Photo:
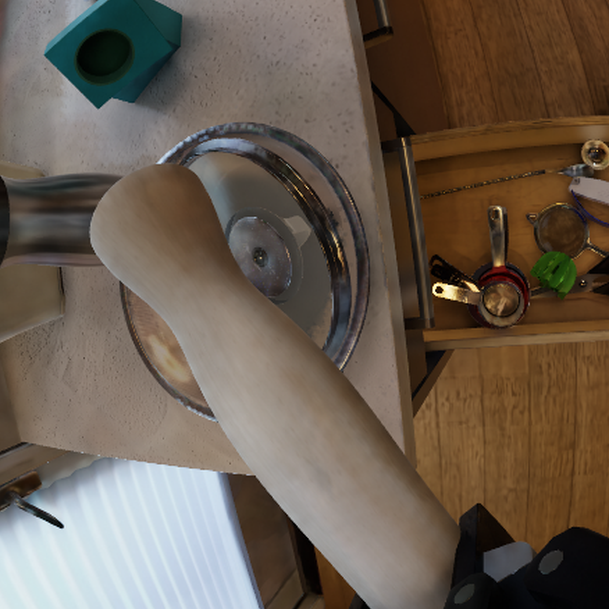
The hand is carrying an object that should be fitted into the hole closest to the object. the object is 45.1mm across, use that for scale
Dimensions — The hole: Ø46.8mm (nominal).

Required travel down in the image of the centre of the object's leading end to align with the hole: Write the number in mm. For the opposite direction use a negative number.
3

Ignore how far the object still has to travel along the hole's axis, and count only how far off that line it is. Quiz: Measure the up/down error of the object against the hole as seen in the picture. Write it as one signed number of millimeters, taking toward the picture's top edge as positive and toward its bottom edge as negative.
+3 mm

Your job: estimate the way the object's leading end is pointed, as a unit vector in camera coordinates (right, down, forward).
[-0.62, -0.76, 0.21]

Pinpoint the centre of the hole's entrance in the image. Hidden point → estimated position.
(104, 57)

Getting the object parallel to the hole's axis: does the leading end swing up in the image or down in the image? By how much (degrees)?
down, 11°

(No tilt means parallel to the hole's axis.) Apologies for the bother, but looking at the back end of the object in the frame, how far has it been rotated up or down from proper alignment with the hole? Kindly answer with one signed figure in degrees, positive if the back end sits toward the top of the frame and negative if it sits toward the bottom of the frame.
-11°

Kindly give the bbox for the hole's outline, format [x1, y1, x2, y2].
[76, 30, 132, 83]

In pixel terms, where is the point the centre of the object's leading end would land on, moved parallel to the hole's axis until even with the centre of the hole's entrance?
(105, 53)

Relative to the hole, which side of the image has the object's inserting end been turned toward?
Left

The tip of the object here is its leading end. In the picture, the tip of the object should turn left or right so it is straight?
right

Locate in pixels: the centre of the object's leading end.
(145, 212)
